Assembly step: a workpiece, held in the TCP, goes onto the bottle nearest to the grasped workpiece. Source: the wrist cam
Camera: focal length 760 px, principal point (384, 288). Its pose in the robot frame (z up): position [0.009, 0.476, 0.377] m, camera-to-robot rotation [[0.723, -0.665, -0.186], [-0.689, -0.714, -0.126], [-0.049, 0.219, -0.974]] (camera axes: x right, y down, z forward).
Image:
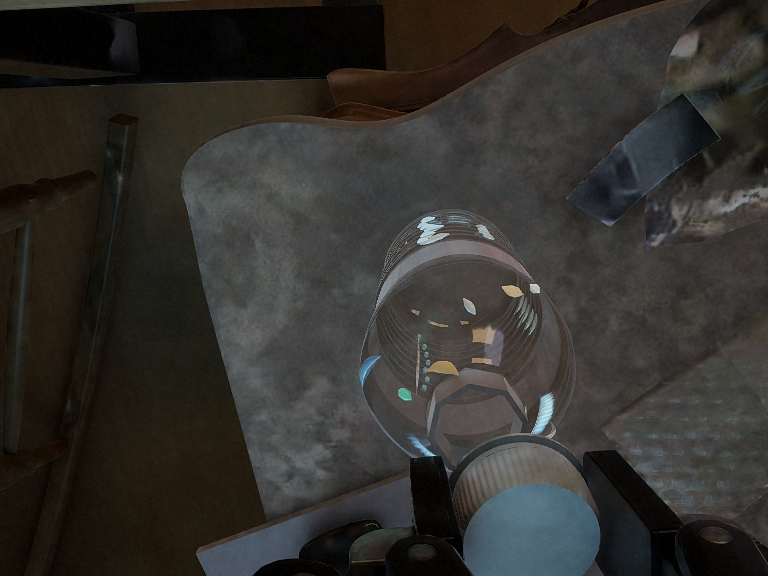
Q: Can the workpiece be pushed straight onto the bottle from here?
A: No. Tilt the workpiece's back end 3 degrees left and 7 degrees to the near side, pivoting on its leading end. Shift the workpiece 5 mm left and 6 mm to the near side. Then slide it straight on.
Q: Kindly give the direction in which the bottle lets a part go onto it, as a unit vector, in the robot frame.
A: [0.00, 0.00, -1.00]
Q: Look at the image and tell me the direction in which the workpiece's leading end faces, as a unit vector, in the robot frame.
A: [0.02, 0.14, -0.99]
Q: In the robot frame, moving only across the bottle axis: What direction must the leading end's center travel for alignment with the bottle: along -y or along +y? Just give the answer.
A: +y
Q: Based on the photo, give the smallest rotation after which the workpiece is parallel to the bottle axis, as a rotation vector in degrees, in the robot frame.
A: [-8, 1, 0]
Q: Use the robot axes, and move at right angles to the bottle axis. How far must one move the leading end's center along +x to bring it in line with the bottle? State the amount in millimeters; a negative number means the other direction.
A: -1
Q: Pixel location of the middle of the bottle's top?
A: (478, 431)
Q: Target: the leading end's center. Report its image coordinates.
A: (515, 495)
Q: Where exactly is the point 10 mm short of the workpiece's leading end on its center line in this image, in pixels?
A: (525, 524)
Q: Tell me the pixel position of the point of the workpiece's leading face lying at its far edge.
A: (527, 553)
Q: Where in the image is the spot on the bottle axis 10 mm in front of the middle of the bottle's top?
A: (481, 448)
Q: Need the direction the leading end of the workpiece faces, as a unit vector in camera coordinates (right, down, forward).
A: [-0.03, -0.33, 0.94]
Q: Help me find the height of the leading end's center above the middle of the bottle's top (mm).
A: 22
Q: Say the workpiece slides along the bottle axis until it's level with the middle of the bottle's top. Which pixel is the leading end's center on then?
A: (504, 450)
